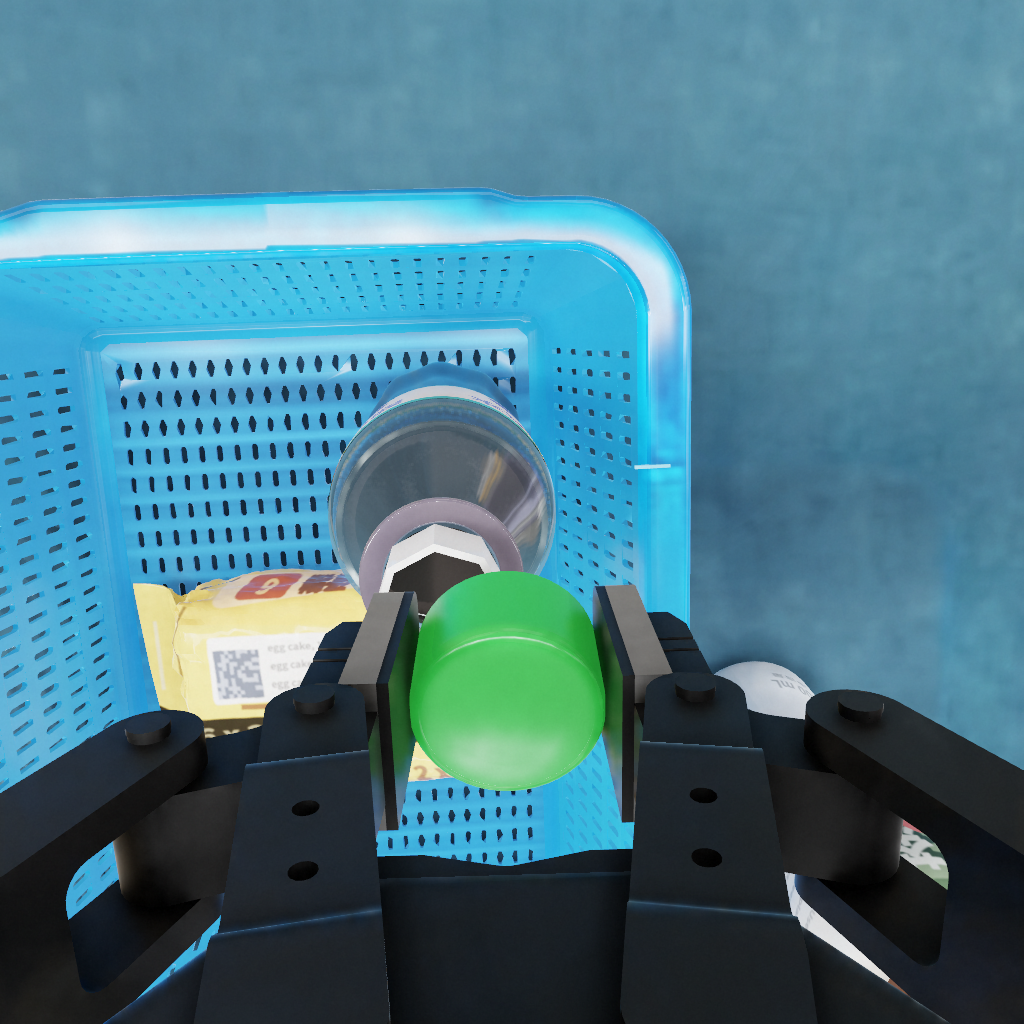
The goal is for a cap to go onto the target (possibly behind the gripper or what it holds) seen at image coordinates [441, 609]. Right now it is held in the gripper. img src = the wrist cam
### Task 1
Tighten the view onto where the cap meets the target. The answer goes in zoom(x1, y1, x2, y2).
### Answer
zoom(290, 460, 700, 870)
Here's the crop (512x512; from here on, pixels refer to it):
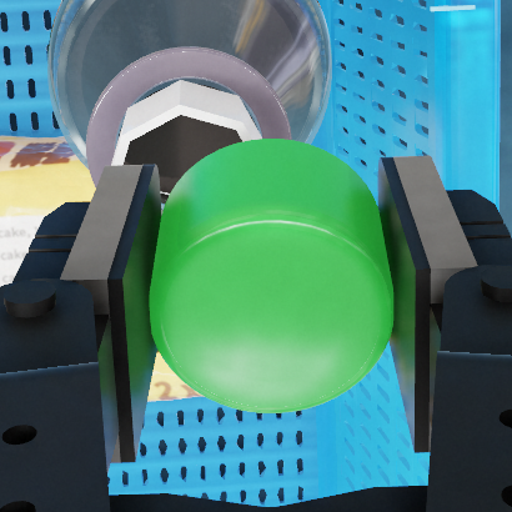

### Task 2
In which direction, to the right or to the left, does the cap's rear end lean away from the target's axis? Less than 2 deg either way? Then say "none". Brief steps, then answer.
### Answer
Leading end at (270, 237)
10 mm back along its center line: (271, 278)
If it were straight, that would be at (275, 265)
The difference has a component of 5.3 px to the left
At about 7.72 px/mm, that's 5.3 / 7.72 = 0.7 mm
Its rear end leans asin(0.7 / 10) = 4° that way, so its leading end points to the right
Answer: Left

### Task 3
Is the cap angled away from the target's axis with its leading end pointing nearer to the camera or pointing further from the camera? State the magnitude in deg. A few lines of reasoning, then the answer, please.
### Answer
Leading end at (270, 237)
10 mm back along its center line: (271, 278)
If it were straight, that would be at (275, 265)
The difference has a component of 13.5 px further from the camera
At about 7.23 px/mm, that's 13.5 / 7.23 = 1.9 mm
Its rear end leans asin(1.9 / 10) = 11° that way, so its leading end points nearer to the camera
Answer: Nearer, 11 deg
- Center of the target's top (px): (189, 186)
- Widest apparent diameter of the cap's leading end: 223 px
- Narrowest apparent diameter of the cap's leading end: 189 px
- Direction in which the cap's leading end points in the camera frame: [-0.01, -0.40, 0.92]
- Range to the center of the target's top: 17.6 cm
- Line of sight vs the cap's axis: 32 deg
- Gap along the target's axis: 16.0 mm
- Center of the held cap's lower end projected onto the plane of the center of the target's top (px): (264, 199)
